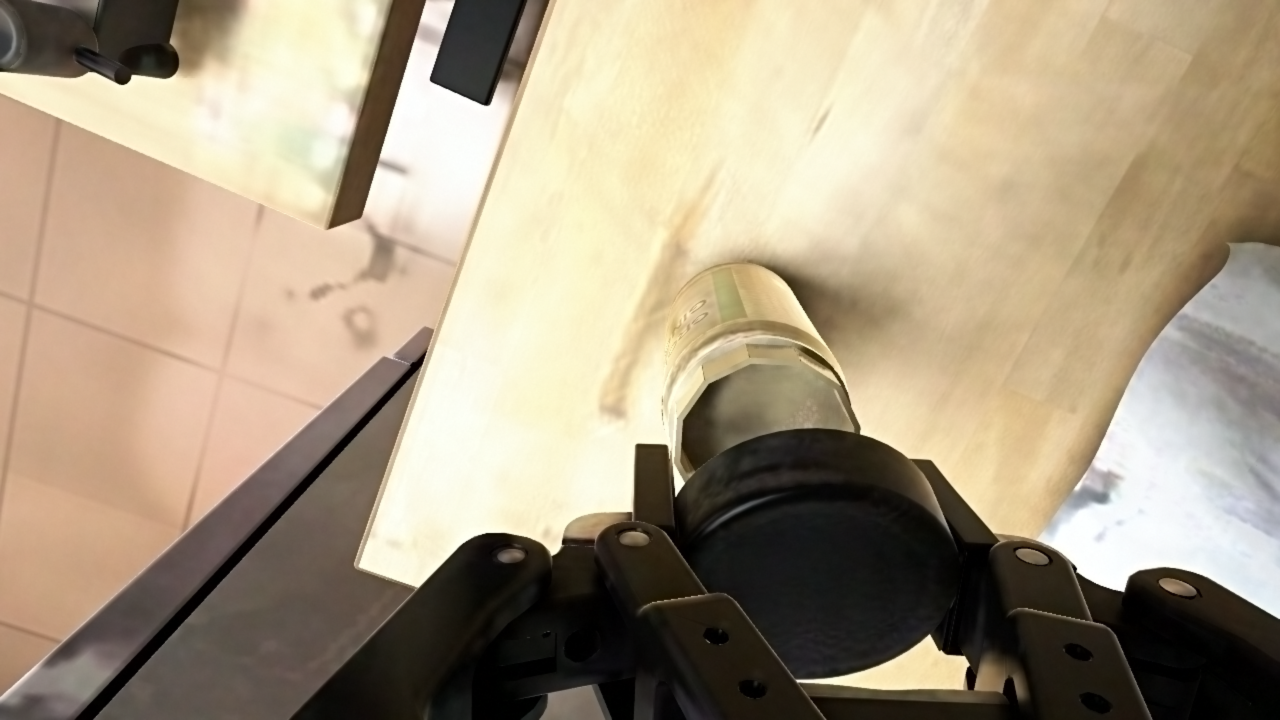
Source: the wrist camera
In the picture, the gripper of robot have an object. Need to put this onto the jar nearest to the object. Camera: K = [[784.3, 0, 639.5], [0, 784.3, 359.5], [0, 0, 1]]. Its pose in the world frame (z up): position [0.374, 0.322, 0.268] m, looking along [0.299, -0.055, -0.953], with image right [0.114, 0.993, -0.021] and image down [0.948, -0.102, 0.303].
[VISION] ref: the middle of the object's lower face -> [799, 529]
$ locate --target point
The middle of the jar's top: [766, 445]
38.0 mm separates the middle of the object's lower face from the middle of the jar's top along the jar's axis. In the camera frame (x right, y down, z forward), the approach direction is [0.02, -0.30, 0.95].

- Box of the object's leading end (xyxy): [666, 423, 935, 618]
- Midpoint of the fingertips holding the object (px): [775, 489]
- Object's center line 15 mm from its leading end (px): [812, 594]
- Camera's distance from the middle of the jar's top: 18.3 cm
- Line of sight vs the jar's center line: 25.0°
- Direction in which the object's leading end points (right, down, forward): [0.02, -0.54, 0.84]
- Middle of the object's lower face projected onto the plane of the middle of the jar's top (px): [770, 445]
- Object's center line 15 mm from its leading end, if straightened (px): [815, 576]
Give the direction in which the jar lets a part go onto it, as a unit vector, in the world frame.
[0.00, 0.00, -1.00]
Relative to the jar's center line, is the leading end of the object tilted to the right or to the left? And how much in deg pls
Right, 5.0°
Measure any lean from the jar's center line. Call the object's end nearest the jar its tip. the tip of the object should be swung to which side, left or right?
left
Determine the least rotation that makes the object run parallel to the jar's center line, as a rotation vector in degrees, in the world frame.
[-2, -15, 0]
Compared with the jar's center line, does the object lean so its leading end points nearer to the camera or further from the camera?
Nearer
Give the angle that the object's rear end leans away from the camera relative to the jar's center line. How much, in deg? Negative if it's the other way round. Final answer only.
14.0
